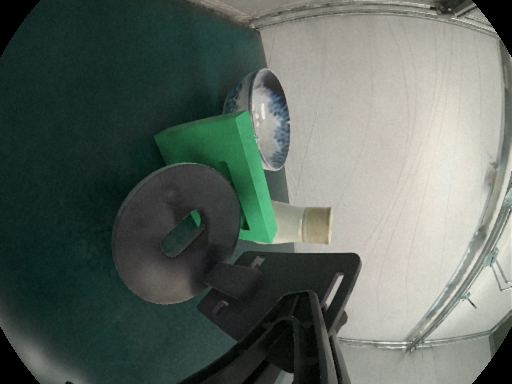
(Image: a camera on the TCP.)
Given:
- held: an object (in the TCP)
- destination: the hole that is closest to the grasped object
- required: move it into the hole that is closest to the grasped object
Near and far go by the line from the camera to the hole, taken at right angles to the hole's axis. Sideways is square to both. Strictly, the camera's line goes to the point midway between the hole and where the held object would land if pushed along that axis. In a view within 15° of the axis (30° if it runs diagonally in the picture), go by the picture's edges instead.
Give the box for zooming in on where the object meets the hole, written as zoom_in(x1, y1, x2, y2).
zoom_in(40, 114, 310, 384)
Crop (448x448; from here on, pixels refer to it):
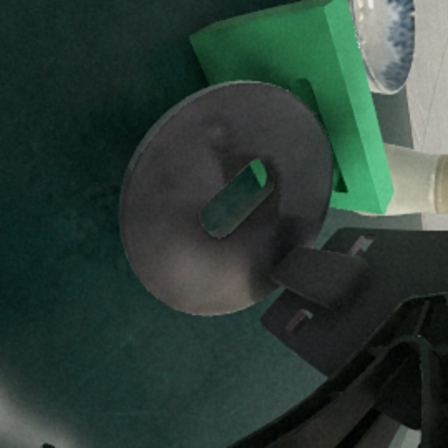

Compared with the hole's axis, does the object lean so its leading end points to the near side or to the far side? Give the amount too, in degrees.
near side, 11°

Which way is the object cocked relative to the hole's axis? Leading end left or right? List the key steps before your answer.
Leading end at (322,133)
50 mm back along its center line: (231,219)
If it were straight, that would be at (253,228)
The difference has a component of 24.4 px left
At about 3.06 px/mm, that's 24.4 / 3.06 = 8.0 mm
Its rear end leans asin(8.0 / 50) = 9° that way, so its leading end points right
So: right

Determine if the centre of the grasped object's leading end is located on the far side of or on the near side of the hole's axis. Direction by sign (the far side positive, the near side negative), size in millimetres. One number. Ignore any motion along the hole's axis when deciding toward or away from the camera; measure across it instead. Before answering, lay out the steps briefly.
Leading end at (322,133), hole at (321,142)
Gap along the axis ≈ 3.3 mm
Pushed straight in, it lands at (326,128)
Its miss has a component of 13.9 px to the near side
Scale that way ≈ 1.59 px/mm
Offset = 13.9 / 1.59 = 8.7 mm
So: -8.7

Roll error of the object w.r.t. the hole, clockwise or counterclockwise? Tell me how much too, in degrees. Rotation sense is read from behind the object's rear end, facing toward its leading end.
clockwise, 1°

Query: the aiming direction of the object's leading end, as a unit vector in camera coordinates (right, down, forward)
[0.57, -0.58, 0.58]

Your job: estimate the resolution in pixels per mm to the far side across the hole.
1.5
